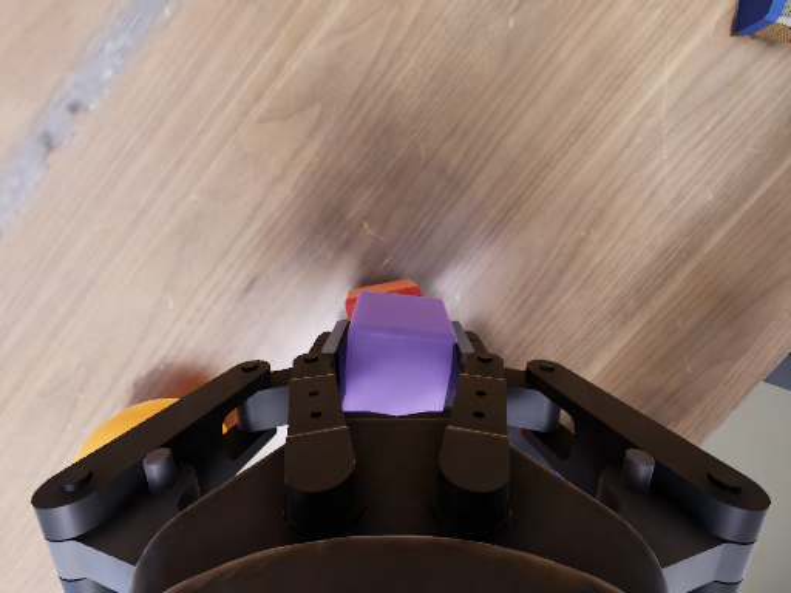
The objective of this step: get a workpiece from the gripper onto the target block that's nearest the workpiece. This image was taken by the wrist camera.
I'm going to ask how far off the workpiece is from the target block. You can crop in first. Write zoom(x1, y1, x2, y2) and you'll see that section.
zoom(330, 260, 490, 420)
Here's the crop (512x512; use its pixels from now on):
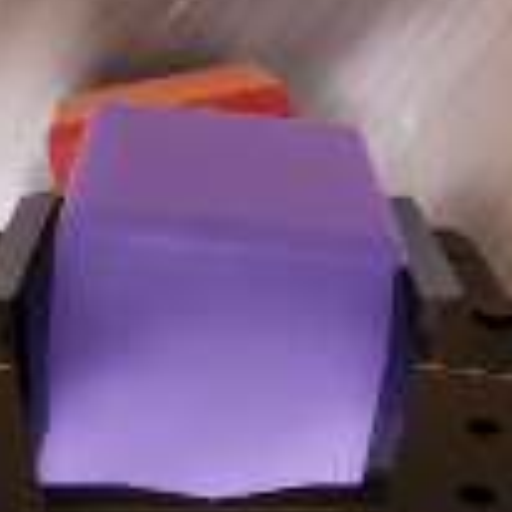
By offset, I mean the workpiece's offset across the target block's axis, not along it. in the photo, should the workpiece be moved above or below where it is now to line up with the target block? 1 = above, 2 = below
2
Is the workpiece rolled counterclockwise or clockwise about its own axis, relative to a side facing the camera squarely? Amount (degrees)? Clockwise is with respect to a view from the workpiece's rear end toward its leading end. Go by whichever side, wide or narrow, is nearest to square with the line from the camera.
Clockwise, 7.5 degrees
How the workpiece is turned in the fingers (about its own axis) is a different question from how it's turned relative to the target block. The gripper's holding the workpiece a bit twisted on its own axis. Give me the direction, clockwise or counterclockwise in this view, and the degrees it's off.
Clockwise, 7.3°
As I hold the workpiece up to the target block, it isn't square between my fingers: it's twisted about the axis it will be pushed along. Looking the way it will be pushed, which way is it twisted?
Clockwise
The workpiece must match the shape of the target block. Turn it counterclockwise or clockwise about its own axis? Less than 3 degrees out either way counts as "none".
Counterclockwise
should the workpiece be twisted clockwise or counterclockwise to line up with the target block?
counterclockwise
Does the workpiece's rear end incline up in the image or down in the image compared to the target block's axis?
Down
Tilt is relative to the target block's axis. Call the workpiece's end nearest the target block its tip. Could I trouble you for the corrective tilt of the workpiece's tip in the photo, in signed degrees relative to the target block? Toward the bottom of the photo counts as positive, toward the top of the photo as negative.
+12.2°
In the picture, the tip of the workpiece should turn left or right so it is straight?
left
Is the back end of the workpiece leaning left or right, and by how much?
Left, 4.9°
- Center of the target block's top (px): [189, 225]
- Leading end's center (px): [213, 229]
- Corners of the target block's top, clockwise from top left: [44, 133], [286, 85], [327, 313], [94, 362]
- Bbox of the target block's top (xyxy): [44, 85, 327, 362]
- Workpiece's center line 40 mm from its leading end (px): [214, 374]
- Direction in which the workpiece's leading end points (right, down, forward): [0.00, -0.35, 0.94]
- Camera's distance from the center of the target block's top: 18.5 cm
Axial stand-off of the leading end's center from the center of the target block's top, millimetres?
Hard to tell when looking along the axis: about 0 to 19 mm. A side view would settle it.
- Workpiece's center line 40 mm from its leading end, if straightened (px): [244, 310]
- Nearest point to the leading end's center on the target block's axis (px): [194, 242]
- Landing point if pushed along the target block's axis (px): [207, 213]
